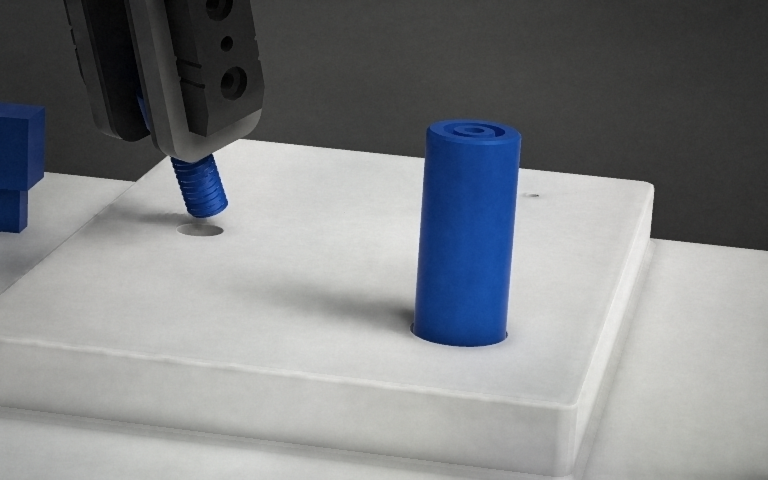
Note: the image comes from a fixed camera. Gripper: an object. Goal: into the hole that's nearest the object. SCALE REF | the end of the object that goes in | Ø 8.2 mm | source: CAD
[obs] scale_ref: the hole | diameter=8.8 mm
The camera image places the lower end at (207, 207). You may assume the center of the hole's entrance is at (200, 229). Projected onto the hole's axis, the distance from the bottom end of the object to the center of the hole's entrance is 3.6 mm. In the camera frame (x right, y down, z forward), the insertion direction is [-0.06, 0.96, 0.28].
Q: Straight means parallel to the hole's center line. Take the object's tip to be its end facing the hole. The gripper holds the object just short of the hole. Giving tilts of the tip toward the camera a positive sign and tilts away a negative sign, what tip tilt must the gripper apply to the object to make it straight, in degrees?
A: +15°

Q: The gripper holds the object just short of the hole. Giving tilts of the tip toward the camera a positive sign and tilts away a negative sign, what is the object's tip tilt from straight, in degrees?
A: -15°

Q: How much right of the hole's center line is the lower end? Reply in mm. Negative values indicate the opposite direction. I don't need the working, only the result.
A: 1.4

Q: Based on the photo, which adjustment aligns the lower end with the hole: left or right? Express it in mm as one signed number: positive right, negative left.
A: -1.4

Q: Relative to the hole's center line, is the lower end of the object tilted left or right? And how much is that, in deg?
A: 17 degrees right

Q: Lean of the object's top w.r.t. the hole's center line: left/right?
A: Left

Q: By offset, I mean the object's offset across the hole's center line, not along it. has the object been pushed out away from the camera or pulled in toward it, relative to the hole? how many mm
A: pushed out away from the camera, 3.5 mm

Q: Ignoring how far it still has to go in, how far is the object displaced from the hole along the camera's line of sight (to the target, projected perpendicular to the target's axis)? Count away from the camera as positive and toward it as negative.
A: +3.5 mm

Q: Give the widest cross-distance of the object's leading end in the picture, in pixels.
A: 42

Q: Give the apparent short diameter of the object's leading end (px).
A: 20

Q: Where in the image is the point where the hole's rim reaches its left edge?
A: (176, 228)

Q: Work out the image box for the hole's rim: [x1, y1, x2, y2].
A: [176, 223, 223, 235]

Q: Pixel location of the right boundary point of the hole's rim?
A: (223, 230)

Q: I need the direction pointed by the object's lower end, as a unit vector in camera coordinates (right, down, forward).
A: [0.23, 0.82, 0.52]
